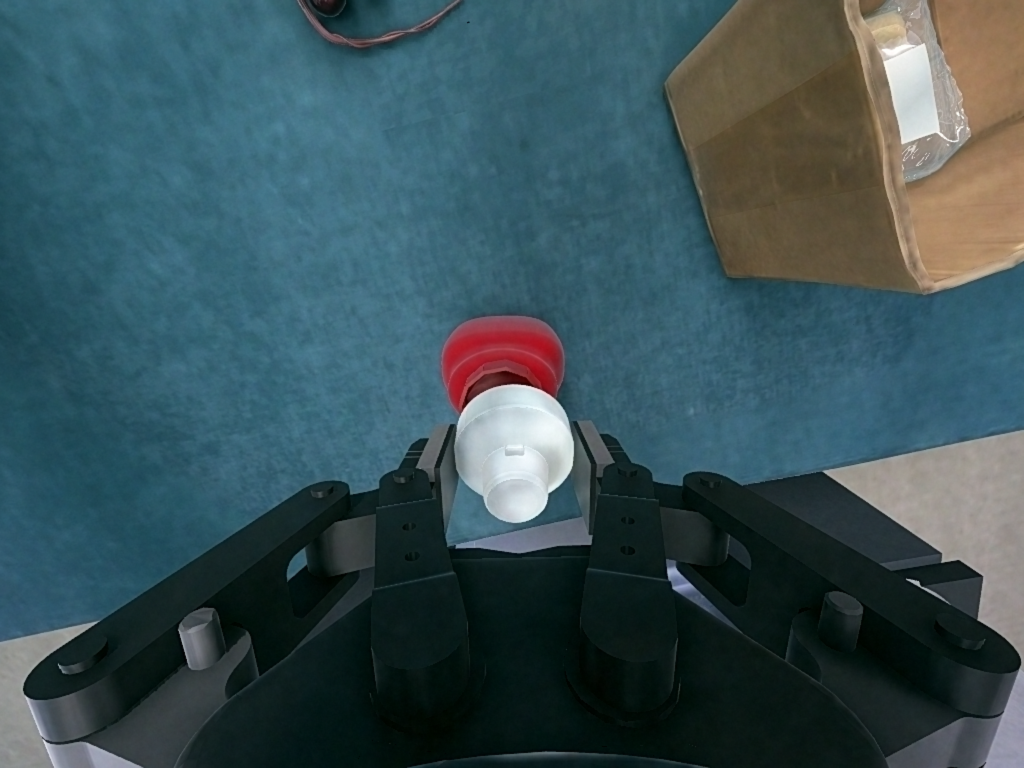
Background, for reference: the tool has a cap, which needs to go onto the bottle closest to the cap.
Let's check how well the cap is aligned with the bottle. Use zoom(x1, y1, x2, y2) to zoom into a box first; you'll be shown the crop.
zoom(350, 350, 600, 600)
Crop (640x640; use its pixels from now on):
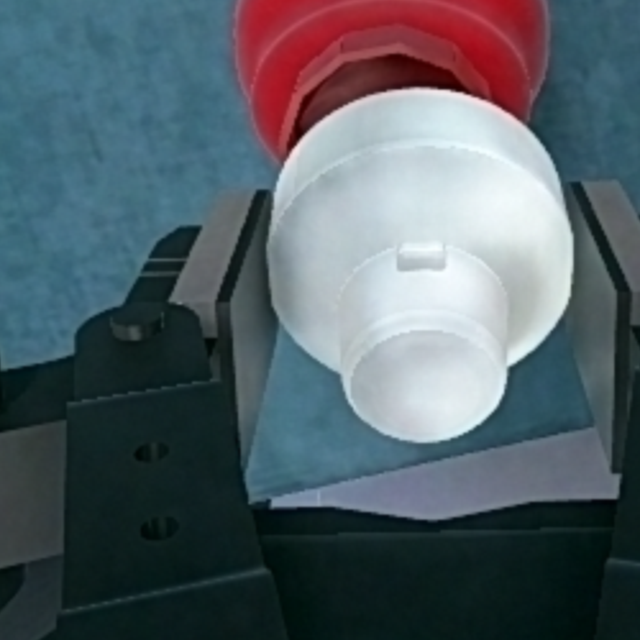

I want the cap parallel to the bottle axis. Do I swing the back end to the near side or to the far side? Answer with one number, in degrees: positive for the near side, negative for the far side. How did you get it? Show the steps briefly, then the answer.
If it were straight, the cap would be seen about 23° from end-on
It's seen about 35° from end-on
Its back end leans 35 - 23 = 12° to the far side, so its leading end points to the near side
Answer: 12

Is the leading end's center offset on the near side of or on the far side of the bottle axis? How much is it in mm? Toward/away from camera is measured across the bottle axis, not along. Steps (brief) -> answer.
Leading end at (418, 212), bottle at (391, 153)
Gap along the axis ≈ 17.3 mm
Pushed straight on, it lands at (416, 170)
Its miss has a component of 17.3 px to the far side
Scale that way ≈ 5.94 px/mm
Offset = 17.3 / 5.94 = 2.9 mm
Answer: far side, 2.9 mm

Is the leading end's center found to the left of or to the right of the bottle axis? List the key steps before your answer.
Leading end at (418, 212), bottle at (391, 153)
Gap along the axis ≈ 17.3 mm
Pushed straight on, it lands at (416, 170)
Its miss has a component of 24.9 px right
Scale that way ≈ 6.31 px/mm
Offset = 24.9 / 6.31 = 3.9 mm
Answer: right
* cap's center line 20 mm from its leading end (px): (421, 302)
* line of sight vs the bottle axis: 20°
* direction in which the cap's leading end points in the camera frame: [-0.02, -0.48, 0.88]
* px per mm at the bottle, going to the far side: 6.0
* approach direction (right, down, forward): [-0.02, -0.28, 0.96]
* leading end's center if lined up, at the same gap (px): (390, 194)
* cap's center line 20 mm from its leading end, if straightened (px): (421, 273)
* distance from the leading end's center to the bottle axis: 4.9 mm
